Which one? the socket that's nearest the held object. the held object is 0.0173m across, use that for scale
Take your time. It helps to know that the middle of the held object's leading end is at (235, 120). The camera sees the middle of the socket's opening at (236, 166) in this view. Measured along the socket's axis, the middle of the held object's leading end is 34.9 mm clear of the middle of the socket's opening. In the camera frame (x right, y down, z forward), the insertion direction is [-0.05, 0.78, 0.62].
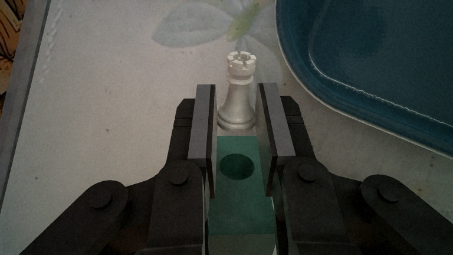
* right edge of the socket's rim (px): (254, 167)
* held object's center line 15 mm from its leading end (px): (238, 90)
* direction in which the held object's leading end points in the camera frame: [-0.06, 0.78, 0.63]
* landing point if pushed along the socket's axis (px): (230, 176)
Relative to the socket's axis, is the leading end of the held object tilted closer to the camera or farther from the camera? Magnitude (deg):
0°
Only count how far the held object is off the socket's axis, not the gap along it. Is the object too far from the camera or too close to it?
Too close to the camera, by 7 mm.
